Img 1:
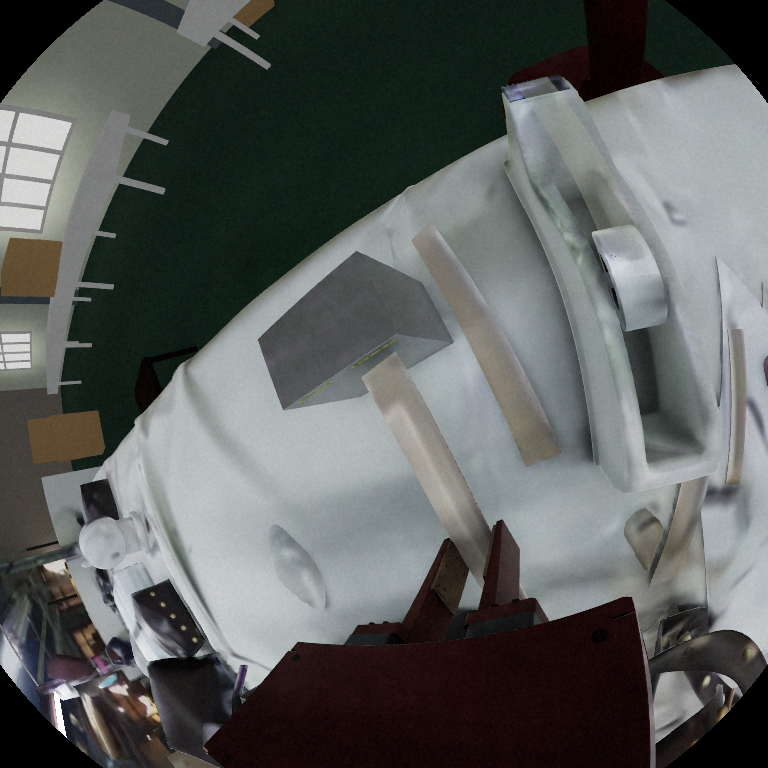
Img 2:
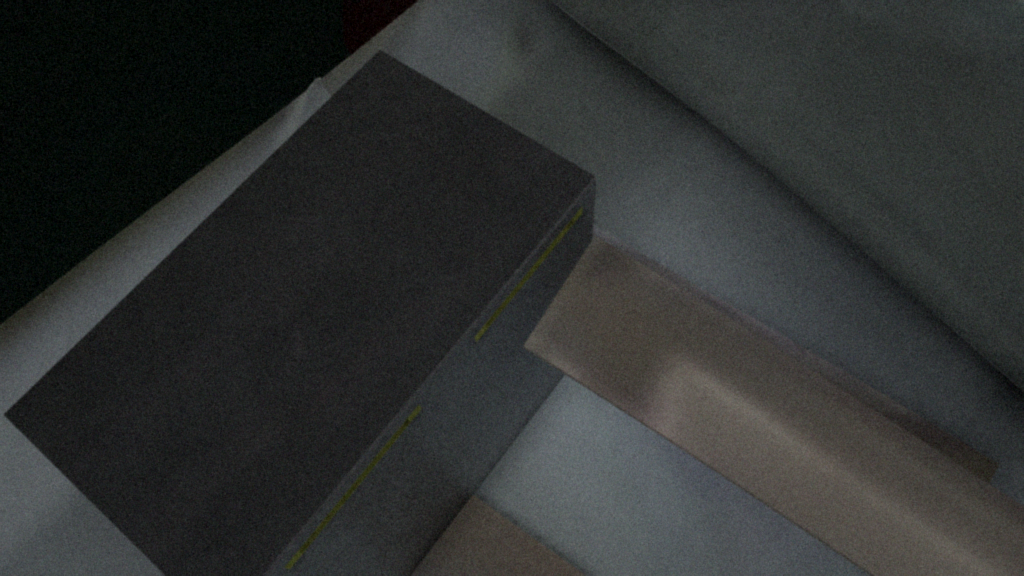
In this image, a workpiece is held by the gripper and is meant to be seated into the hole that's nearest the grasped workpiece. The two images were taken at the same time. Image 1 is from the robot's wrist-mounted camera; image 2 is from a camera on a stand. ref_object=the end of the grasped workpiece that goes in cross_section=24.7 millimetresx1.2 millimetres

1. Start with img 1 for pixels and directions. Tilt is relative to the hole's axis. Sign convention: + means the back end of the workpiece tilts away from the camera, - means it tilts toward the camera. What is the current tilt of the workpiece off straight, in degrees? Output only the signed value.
+2
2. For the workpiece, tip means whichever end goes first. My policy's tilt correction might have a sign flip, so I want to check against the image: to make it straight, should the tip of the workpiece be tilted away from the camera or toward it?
The tip should be tilted away from the camera.
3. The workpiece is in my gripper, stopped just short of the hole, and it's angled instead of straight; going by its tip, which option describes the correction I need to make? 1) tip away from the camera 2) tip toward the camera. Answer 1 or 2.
1
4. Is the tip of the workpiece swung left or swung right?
It's swung left.
